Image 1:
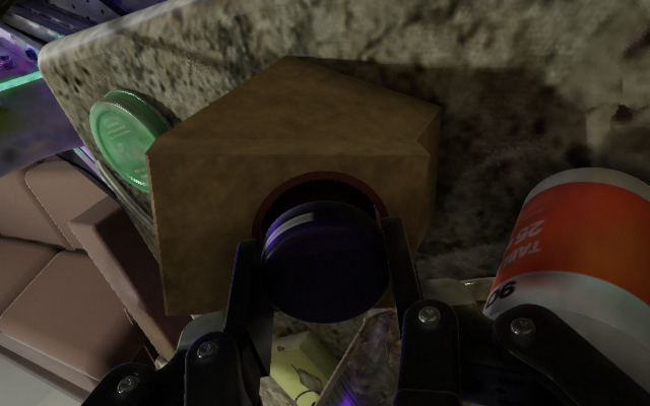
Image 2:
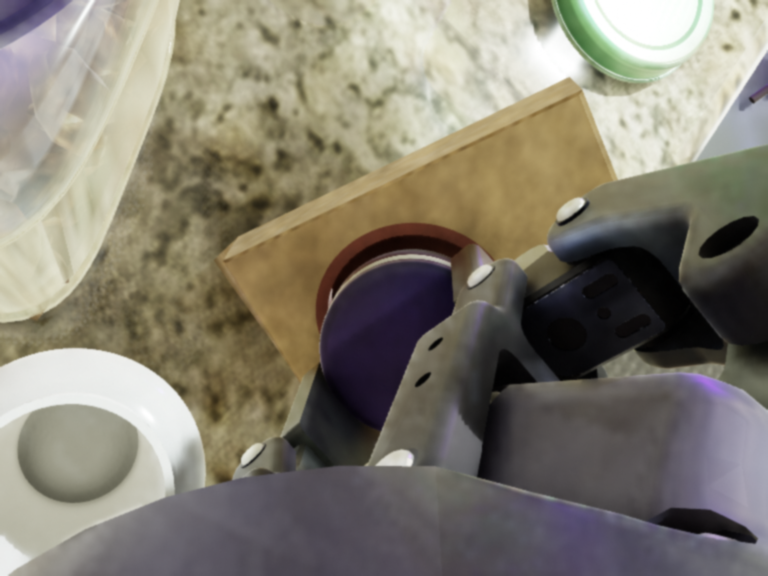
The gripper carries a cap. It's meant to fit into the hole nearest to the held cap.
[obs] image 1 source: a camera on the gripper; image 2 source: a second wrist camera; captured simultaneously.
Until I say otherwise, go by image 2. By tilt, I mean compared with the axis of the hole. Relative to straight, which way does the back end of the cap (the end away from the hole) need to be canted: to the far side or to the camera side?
Far side
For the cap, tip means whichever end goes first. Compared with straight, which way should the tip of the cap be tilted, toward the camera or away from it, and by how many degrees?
Toward the camera, 9.9°
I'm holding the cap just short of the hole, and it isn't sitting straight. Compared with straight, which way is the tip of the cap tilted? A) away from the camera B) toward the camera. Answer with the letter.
A
